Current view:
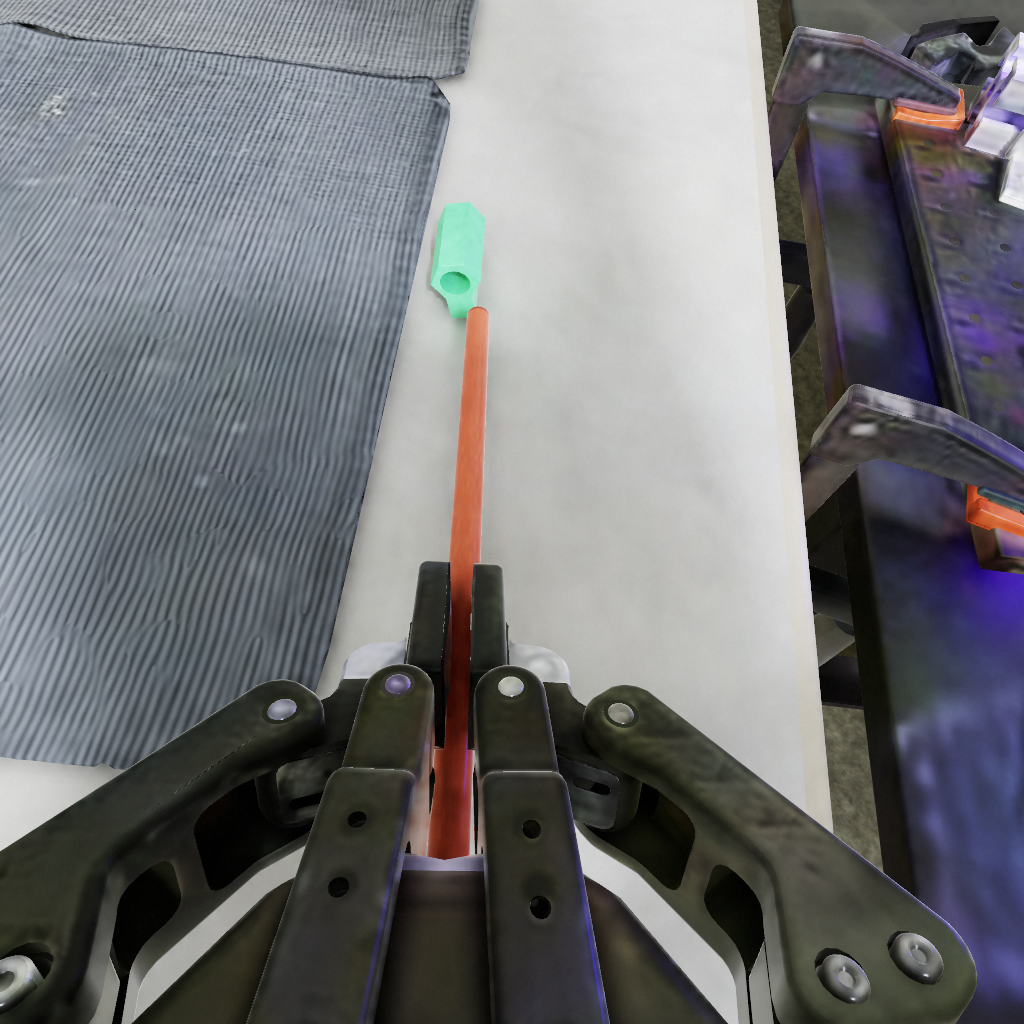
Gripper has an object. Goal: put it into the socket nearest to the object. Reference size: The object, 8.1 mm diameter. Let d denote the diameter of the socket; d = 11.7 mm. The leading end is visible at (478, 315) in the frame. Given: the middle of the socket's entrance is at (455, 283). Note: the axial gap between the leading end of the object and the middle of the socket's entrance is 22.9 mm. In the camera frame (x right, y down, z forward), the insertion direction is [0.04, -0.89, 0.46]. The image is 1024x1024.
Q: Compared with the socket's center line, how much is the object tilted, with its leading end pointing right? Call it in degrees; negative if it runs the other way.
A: -1

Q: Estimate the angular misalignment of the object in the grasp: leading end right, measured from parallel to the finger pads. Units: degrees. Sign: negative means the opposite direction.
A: 1

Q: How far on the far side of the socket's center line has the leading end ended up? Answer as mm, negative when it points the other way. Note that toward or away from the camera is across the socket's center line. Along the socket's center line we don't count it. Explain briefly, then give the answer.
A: Leading end at (478, 315), socket at (455, 283)
Gap along the axis ≈ 22.9 mm
Pushed straight in, it lands at (482, 269)
Its miss has a component of 17.1 px closer to the camera
Scale that way ≈ 1.99 px/mm
Offset = 17.1 / 1.99 = 8.6 mm
So: -8.6

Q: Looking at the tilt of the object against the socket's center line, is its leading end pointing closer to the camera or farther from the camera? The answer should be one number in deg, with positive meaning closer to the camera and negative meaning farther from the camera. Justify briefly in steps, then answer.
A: Leading end at (478, 315)
50 mm back along its center line: (473, 406)
If it were straight, that would be at (468, 431)
The difference has a component of 21.4 px closer to the camera
At about 1.8 px/mm, that's 21.4 / 1.8 = 11.9 mm
Its tail end leans asin(11.9 / 50) = 14° that way, so its leading end points farther from the camera
So: -14

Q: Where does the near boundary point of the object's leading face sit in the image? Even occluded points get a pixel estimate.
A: (479, 305)

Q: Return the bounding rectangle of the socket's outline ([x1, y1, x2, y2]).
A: [440, 271, 470, 294]

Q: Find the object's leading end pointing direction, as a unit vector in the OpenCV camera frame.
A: [0.00, -0.76, 0.66]

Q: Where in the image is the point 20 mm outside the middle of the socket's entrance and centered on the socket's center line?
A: (451, 322)
